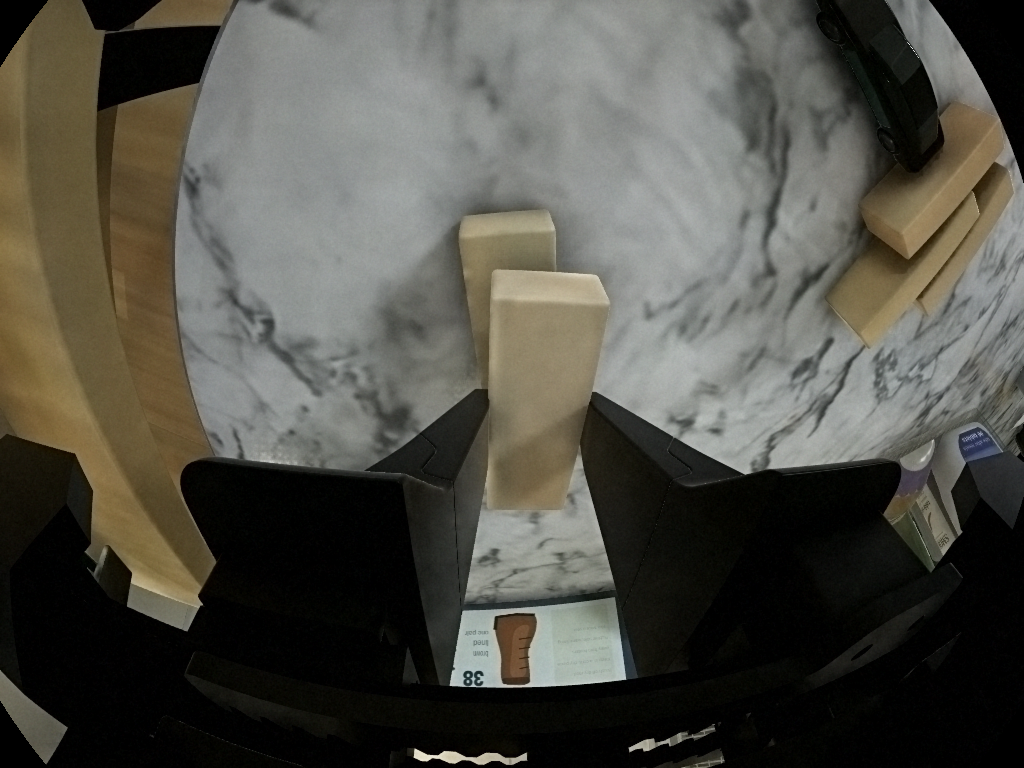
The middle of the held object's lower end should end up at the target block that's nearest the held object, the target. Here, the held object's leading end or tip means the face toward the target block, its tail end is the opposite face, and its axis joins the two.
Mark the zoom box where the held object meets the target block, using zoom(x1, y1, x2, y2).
zoom(270, 160, 710, 600)
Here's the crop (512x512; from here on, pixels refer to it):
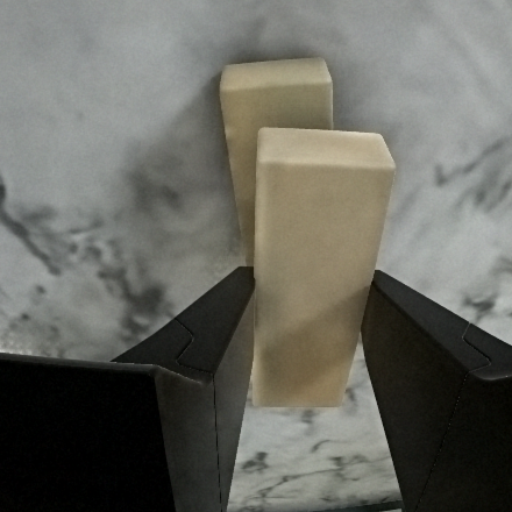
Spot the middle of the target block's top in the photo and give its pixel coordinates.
(287, 220)
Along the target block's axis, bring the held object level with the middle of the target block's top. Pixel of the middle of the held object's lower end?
(302, 238)
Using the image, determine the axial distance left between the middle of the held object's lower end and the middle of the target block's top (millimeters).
12.4 mm
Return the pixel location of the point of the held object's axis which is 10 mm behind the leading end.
(308, 300)
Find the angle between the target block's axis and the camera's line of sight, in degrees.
38°
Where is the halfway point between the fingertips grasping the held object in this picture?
(303, 289)
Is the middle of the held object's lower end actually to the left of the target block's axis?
No
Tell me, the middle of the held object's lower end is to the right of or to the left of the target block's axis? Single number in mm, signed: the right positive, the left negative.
3.6
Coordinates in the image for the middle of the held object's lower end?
(306, 271)
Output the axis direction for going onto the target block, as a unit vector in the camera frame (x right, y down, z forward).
[-0.04, -0.68, 0.73]
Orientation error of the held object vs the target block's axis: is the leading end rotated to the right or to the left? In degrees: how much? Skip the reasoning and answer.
Right, 1°
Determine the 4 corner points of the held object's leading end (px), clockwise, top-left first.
(258, 125), (382, 132), (337, 368), (253, 367)
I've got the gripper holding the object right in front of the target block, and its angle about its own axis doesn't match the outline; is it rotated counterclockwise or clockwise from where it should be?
It's rotated 7° clockwise from where it should be.
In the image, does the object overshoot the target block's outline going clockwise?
Yes.
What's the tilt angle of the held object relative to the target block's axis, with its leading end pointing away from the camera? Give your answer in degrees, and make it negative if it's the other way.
4
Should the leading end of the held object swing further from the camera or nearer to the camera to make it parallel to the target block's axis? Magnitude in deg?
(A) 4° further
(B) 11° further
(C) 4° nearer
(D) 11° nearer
C
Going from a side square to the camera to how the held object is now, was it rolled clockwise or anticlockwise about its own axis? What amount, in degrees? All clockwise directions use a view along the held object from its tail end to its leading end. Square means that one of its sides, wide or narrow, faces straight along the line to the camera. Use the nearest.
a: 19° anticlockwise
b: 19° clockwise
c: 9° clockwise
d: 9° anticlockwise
c
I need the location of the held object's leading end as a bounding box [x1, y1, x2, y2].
[253, 125, 382, 368]
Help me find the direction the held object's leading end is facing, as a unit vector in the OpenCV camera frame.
[-0.02, -0.63, 0.77]
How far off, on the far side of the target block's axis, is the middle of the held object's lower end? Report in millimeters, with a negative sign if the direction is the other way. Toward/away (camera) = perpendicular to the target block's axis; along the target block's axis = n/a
6.6
